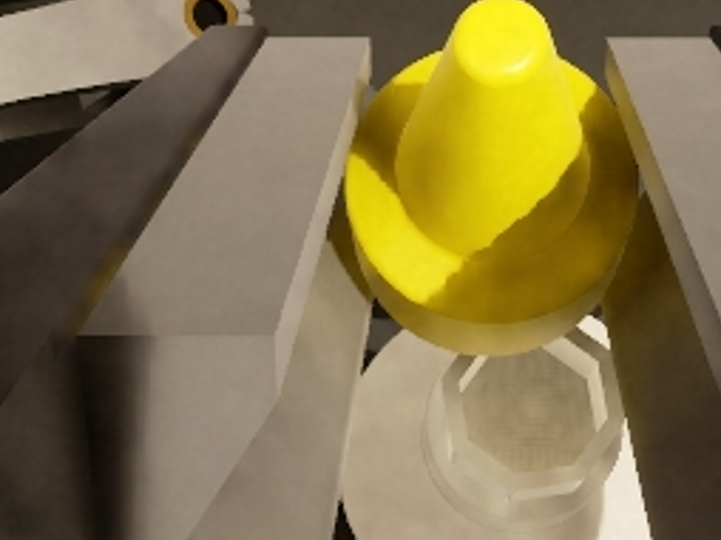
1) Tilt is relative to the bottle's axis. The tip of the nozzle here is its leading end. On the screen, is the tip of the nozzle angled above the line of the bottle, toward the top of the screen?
No
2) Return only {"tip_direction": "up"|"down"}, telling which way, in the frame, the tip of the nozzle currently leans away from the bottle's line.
{"tip_direction": "down"}
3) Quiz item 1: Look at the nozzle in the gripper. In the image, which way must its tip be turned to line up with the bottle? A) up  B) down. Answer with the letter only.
A
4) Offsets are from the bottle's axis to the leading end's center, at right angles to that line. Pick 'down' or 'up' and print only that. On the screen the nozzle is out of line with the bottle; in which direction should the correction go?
down
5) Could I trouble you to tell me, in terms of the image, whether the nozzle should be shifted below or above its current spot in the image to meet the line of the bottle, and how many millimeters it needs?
Below, 10.4 mm
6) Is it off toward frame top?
Yes
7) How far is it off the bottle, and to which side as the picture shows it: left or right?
4.2 mm to the left
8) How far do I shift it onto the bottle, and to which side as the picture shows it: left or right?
4.2 mm to the right
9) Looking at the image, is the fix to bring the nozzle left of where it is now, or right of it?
The fix is to bring it right.
